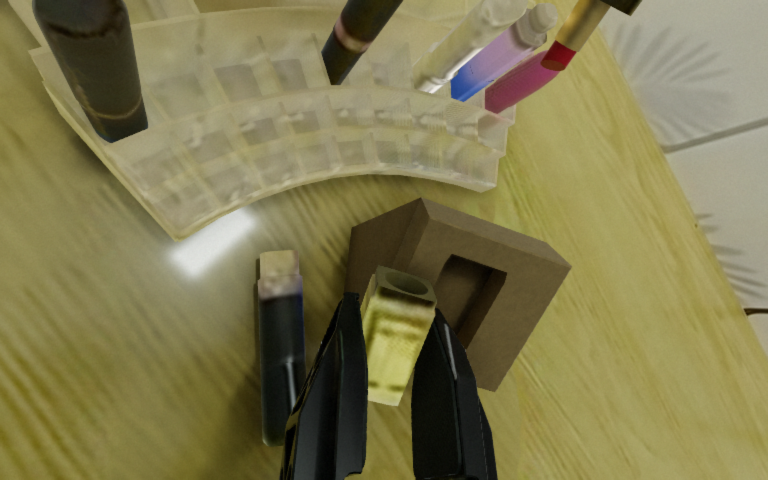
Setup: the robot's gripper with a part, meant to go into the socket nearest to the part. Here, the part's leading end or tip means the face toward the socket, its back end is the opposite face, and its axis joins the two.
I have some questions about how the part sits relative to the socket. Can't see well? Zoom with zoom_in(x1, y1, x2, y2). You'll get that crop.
zoom_in(220, 110, 570, 460)
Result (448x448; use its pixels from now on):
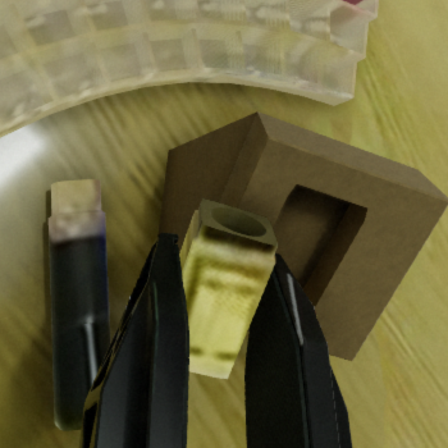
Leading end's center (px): [212, 267]
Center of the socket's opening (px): [301, 256]
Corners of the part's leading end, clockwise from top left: [199, 195], [270, 217], [224, 333], [156, 315]
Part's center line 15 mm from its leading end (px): [215, 295]
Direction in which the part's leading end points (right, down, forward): [-0.05, -0.29, 0.96]
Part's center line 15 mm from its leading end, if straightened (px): [214, 300]
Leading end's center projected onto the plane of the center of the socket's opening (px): [211, 260]

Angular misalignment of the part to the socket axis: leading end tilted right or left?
Left

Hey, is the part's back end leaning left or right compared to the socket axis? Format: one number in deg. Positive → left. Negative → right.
-2.2

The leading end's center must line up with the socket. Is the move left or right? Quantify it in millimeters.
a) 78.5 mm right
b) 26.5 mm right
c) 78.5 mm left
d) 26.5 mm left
b

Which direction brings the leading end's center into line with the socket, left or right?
Right

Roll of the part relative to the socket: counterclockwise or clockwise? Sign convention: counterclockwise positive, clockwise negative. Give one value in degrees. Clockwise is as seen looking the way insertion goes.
1.7

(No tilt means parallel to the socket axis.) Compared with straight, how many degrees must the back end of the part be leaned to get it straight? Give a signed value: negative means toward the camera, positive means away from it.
+5.1°

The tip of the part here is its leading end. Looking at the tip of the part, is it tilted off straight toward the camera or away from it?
Away
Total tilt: 5.6°
